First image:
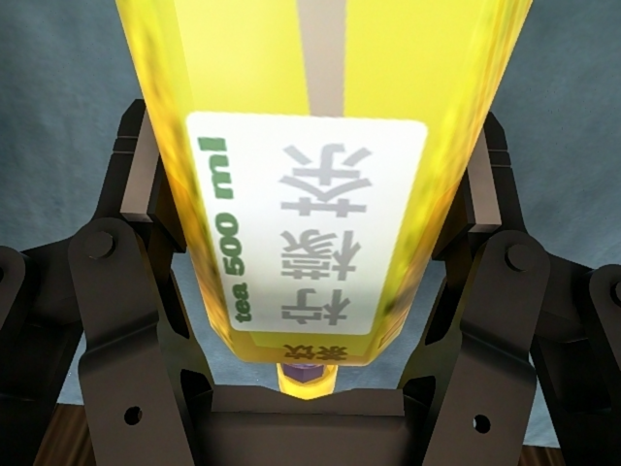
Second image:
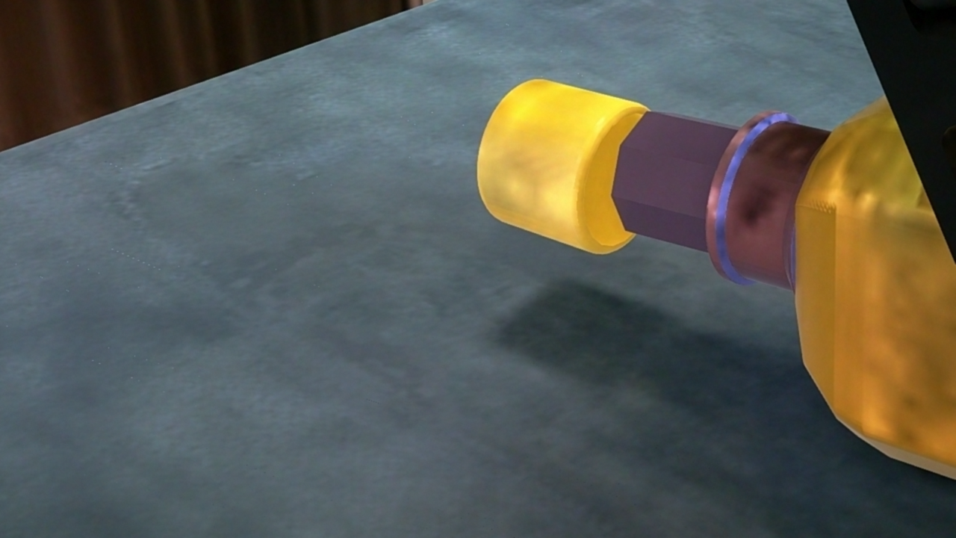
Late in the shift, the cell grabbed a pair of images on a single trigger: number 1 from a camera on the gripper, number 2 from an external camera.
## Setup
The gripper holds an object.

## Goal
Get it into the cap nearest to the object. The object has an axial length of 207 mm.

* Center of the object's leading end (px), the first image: (303, 357)
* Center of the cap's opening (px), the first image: (307, 357)
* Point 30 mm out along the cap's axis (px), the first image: (308, 322)
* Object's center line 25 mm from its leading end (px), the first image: (305, 330)
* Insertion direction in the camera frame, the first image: [-0.02, 0.72, 0.69]
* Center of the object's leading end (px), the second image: (649, 171)
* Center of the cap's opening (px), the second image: (624, 180)
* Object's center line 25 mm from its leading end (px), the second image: (763, 200)
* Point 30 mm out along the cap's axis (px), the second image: (761, 221)
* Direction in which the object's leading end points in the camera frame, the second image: [-0.76, -0.24, 0.61]
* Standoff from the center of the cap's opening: 4.5 mm
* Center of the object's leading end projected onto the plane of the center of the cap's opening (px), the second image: (629, 165)
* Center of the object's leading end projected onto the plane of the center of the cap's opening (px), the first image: (303, 362)

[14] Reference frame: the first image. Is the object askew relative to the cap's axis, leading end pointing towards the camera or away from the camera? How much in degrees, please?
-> 2.4° away

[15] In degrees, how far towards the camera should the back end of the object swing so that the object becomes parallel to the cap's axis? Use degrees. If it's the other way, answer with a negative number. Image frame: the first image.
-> -2.4

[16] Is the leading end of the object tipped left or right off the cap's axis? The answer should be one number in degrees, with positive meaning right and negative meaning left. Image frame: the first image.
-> -0.8

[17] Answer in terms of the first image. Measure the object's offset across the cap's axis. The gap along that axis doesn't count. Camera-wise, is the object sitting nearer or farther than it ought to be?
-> nearer

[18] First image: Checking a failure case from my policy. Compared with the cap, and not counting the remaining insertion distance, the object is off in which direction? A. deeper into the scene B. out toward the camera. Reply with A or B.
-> B

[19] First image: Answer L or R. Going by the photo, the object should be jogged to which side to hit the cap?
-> R

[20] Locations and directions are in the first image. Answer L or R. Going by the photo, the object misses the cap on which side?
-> L
